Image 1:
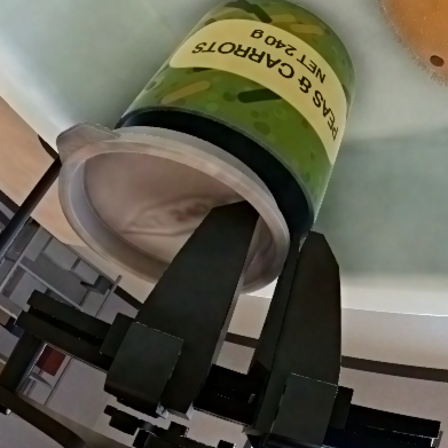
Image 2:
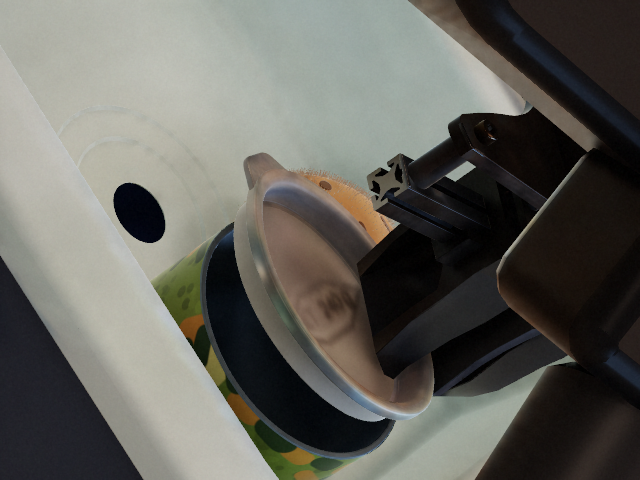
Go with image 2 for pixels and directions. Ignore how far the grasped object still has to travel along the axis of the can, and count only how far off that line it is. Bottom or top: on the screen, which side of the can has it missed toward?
top

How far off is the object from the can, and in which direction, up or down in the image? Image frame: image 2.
4 mm up

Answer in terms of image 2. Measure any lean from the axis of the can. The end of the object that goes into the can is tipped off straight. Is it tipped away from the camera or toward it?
toward

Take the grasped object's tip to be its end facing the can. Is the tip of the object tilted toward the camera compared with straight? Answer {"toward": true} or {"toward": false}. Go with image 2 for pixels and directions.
{"toward": true}

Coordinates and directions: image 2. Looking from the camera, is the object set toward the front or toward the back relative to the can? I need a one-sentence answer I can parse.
It is set toward the front.

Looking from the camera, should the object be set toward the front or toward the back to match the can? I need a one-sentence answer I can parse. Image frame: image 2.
It should be set toward the back.

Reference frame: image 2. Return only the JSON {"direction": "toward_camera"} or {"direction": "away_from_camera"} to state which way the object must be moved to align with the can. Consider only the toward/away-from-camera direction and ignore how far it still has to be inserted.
{"direction": "away_from_camera"}
